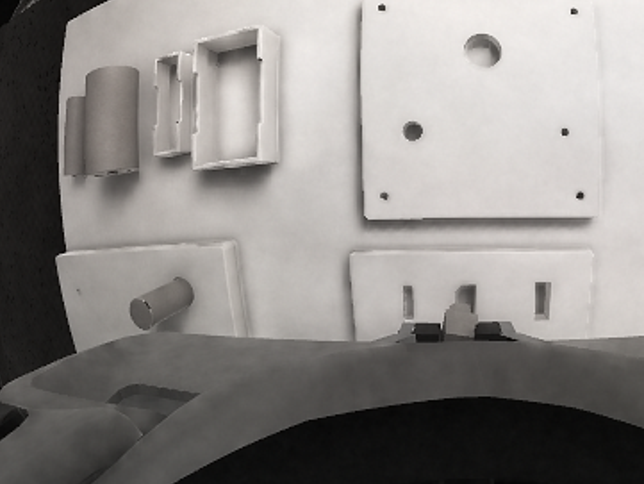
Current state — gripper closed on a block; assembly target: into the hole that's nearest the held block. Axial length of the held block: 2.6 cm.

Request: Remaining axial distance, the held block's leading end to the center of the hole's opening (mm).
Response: Hard to tell at this size: probably 9 to 29 mm. A closer look would help.
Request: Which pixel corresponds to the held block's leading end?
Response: (456, 320)
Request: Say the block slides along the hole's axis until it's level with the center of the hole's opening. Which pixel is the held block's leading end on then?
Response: (454, 301)
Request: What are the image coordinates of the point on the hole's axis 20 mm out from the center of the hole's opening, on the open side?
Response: (467, 318)
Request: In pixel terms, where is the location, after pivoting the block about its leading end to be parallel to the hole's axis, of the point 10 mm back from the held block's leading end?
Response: (456, 329)
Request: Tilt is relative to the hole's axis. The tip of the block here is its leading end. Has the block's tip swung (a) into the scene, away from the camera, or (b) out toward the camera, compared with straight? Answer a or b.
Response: b
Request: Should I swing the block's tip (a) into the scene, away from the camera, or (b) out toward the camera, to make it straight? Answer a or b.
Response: a
